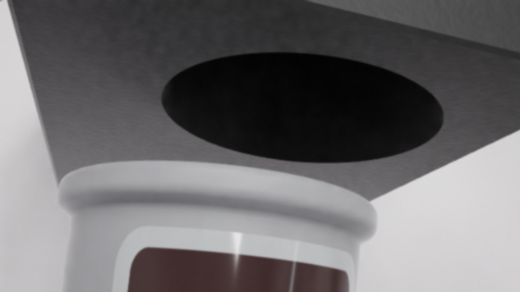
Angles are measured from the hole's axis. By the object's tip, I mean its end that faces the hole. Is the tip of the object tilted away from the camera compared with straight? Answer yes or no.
no

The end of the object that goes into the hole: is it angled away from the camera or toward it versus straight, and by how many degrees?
Toward the camera, 3°

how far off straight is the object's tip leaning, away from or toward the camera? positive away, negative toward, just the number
-3°

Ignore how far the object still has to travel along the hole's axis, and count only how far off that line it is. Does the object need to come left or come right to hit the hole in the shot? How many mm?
Right, 10.7 mm

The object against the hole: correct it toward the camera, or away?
away

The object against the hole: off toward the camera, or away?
toward the camera
